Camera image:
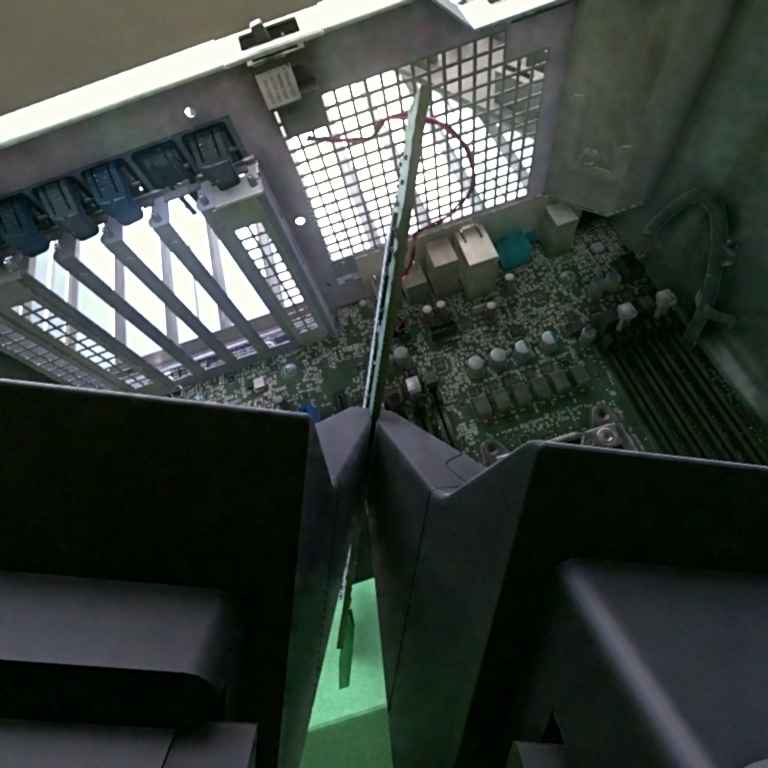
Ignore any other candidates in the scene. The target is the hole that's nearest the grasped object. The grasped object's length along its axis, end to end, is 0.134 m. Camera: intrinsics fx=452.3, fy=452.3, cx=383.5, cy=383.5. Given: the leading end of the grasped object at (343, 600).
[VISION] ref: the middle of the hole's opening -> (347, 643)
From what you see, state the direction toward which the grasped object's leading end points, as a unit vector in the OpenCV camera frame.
[-0.14, 0.89, 0.44]
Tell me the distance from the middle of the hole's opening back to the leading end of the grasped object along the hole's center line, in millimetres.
7.1
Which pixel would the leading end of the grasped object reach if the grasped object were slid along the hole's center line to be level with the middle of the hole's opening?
(351, 620)
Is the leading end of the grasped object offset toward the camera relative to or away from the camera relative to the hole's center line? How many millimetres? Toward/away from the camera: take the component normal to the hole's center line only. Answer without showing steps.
9.3 mm away
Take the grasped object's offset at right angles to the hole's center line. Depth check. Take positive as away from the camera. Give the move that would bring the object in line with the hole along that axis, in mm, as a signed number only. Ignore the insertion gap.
-9.3
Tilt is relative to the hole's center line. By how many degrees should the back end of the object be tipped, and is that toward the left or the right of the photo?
19°, toward the left.
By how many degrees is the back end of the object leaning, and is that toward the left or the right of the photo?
19°, toward the right.
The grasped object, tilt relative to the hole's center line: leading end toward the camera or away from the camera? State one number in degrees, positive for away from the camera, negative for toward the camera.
27
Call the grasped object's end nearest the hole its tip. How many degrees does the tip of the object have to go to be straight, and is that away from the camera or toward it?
27°, toward the camera
